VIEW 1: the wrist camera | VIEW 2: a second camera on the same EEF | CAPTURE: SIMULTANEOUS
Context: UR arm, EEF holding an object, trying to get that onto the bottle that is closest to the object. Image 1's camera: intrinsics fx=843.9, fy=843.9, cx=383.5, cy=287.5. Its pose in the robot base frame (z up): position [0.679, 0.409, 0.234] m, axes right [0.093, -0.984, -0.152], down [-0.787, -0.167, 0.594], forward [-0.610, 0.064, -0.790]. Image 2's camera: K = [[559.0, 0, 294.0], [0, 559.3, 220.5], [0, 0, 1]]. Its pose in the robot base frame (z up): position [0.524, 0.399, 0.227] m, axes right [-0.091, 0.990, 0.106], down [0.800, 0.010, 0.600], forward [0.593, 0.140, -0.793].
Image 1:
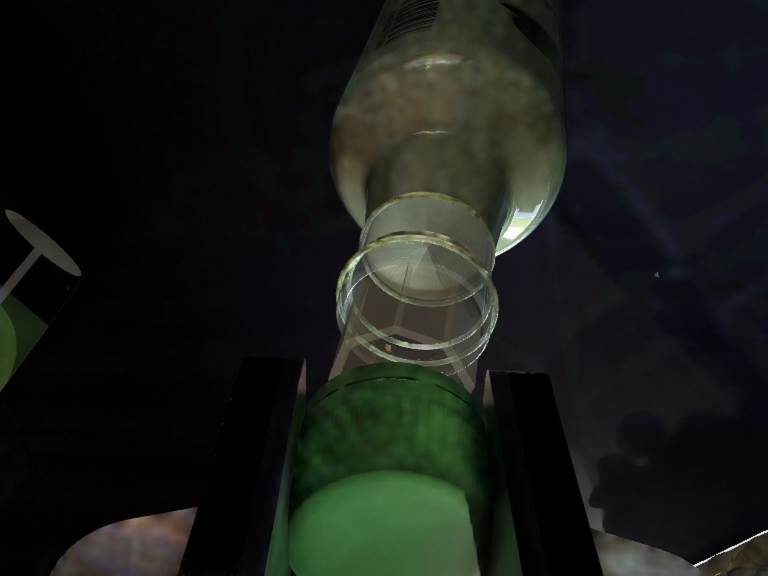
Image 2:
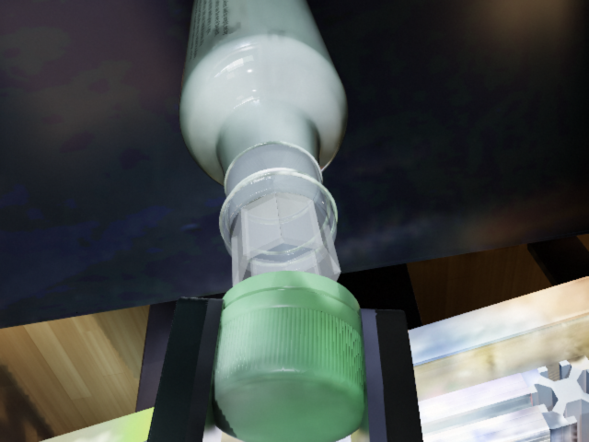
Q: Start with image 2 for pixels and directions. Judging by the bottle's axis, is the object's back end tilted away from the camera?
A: Yes
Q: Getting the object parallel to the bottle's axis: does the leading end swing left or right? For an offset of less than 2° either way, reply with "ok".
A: Left
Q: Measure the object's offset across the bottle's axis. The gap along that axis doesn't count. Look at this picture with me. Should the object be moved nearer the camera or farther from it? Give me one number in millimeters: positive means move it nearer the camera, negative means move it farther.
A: -0.6 mm
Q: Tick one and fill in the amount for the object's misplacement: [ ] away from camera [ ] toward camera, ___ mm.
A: Toward camera, 0.6 mm
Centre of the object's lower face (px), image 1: (393, 439)
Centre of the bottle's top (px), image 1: (400, 383)
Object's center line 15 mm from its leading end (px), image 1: (390, 523)
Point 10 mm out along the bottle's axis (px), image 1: (390, 435)
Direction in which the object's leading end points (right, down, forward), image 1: [0.03, -0.49, 0.87]
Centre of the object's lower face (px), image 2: (289, 316)
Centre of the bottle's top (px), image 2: (286, 279)
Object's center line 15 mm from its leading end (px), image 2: (287, 394)
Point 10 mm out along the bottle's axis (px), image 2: (292, 317)
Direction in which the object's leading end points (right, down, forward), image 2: [0.02, -0.70, 0.71]
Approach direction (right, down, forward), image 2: [-0.11, -0.60, 0.79]
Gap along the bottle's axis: 0.0101 m
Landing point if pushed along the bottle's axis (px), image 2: (284, 277)
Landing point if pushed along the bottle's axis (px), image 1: (403, 386)
